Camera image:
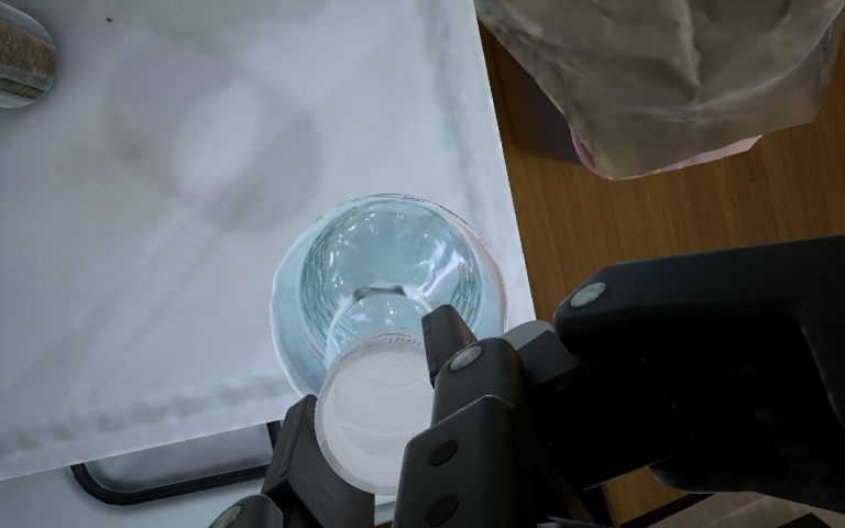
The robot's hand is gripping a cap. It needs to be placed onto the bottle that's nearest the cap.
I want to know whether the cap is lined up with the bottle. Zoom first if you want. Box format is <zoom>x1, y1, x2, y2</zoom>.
<zoom>230, 198, 560, 528</zoom>
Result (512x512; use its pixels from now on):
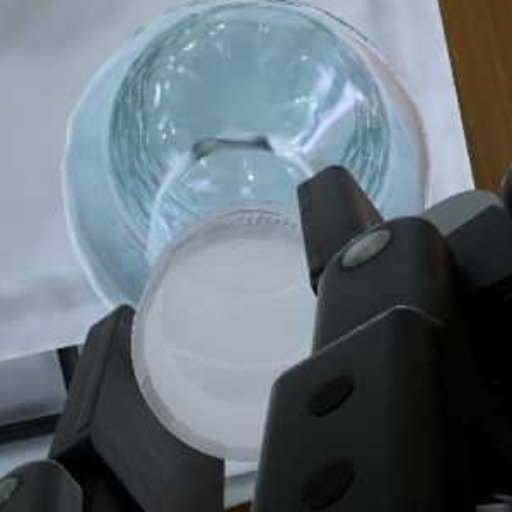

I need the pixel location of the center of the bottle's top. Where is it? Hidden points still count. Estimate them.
(242, 241)

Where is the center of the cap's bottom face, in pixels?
(257, 314)

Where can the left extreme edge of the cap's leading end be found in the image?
(142, 313)

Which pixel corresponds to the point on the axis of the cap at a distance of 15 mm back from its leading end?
(248, 349)

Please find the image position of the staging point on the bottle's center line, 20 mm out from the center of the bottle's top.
(239, 280)

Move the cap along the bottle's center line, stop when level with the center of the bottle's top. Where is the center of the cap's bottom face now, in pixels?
(257, 300)

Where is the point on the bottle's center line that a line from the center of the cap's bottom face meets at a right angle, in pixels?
(241, 251)

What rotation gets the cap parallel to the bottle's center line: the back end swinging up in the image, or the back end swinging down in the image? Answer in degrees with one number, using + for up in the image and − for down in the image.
-1

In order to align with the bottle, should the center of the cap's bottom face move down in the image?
no

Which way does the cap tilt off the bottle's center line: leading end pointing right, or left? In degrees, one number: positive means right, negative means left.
+3

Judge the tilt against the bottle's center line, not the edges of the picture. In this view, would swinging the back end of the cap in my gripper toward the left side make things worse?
Yes

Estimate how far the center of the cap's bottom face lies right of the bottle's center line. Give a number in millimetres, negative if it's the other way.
+1.9

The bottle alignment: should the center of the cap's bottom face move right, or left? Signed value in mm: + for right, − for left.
-1.9
